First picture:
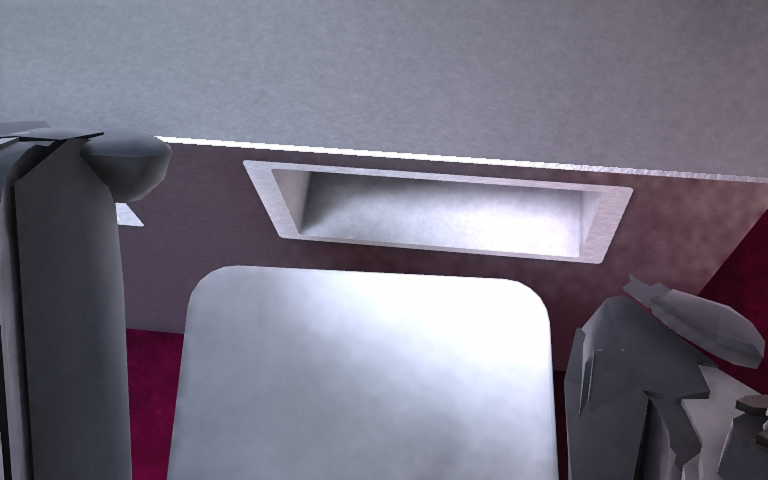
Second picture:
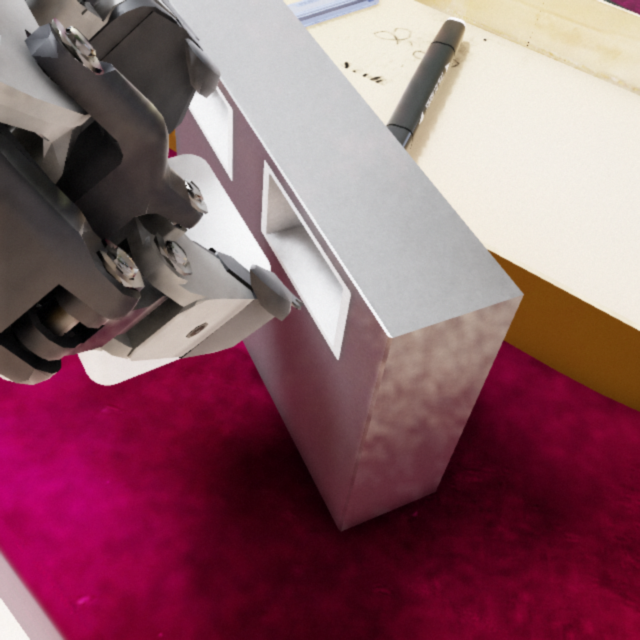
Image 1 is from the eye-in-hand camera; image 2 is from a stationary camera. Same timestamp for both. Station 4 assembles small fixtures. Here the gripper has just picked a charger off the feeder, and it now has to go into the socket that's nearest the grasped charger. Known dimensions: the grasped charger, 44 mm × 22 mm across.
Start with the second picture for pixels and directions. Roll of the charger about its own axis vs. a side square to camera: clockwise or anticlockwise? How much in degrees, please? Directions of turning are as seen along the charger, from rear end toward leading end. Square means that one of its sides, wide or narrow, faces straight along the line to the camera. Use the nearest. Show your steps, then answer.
Across its leading end, its midline runs from (200, 181) to (270, 296)
Square to the camera, that would run from (208, 161) to (259, 309)
So it's rolled about 33° anticlockwise
Answer: 33° anticlockwise
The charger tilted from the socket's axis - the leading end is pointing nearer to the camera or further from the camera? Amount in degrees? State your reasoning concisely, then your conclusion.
If it were straight, the charger would be seen about 75° from end-on
It's seen about 71° from end-on
Its rear end leans 75 - 71 = 4° nearer to the camera, so its leading end points further from the camera
Answer: 4° further
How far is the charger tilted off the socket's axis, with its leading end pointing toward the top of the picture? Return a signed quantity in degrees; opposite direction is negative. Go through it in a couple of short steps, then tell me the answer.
Leading end at (234, 236)
10 mm back along its center line: (199, 248)
If it were straight, that would be at (197, 246)
The difference has a component of 2.8 px toward the bottom of the picture
At about 3.93 px/mm, that's 2.8 / 3.93 = 0.7 mm
Its rear end leans asin(0.7 / 10) = 4° that way, so its leading end points toward the top of the picture
Answer: 4
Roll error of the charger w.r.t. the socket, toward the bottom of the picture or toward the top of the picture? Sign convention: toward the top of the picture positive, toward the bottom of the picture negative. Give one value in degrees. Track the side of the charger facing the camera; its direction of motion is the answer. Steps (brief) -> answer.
Across its leading end, its midline runs from (200, 181) to (270, 296)
Matched to the socket, that would run from (200, 190) to (271, 288)
So it's rolled about 9° toward the bottom of the picture
Answer: -9
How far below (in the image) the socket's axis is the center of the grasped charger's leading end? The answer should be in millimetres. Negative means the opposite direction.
-10.1
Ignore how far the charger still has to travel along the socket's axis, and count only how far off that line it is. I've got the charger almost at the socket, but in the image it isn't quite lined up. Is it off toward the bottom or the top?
top
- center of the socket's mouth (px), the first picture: (434, 215)
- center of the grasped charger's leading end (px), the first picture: (367, 299)
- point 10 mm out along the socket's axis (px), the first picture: (428, 278)
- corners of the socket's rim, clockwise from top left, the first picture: (270, 168), (603, 192), (579, 257), (299, 234)
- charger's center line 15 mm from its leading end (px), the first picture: (363, 410)
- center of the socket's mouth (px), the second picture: (300, 258)
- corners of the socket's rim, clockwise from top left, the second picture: (269, 172), (343, 287), (333, 347), (266, 234)
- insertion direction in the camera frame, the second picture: [0.90, -0.28, 0.34]
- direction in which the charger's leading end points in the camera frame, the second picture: [0.85, -0.35, 0.39]
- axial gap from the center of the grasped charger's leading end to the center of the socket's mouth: 16.3 mm
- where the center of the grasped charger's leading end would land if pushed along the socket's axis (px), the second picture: (291, 221)
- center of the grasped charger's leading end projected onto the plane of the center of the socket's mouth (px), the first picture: (382, 191)
